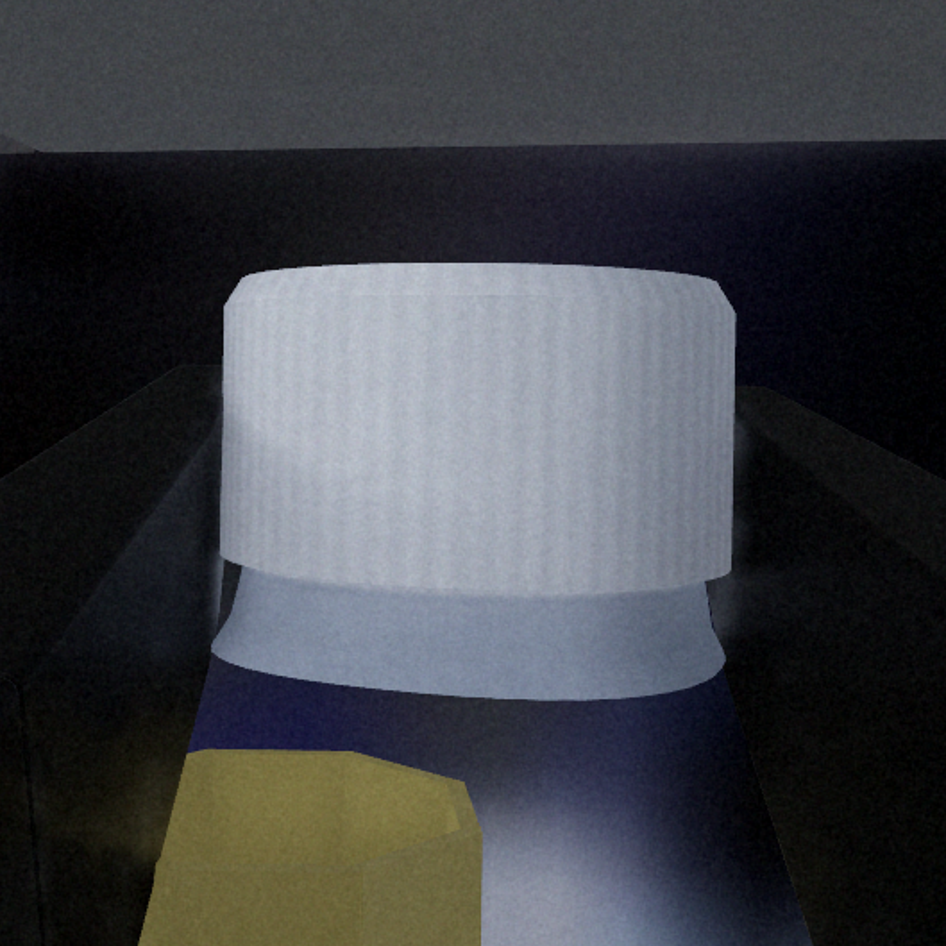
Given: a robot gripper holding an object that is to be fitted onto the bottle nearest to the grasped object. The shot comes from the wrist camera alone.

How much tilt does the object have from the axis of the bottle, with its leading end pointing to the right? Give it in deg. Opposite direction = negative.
-0.3

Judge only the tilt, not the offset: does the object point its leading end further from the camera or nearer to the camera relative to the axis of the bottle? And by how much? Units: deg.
nearer, 0.7°

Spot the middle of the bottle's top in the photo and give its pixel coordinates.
(275, 801)

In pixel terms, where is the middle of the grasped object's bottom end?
(468, 644)

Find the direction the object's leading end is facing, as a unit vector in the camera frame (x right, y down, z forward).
[-0.02, 1.00, 0.00]

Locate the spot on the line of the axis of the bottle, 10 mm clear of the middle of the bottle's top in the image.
(276, 665)

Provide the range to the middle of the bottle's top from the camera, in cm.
10.8 cm

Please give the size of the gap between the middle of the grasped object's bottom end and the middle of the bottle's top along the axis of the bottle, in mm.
12 mm

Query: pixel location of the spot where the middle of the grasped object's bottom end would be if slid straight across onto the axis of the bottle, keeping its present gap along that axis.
(277, 642)

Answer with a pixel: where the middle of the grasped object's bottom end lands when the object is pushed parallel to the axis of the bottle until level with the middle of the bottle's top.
(466, 802)
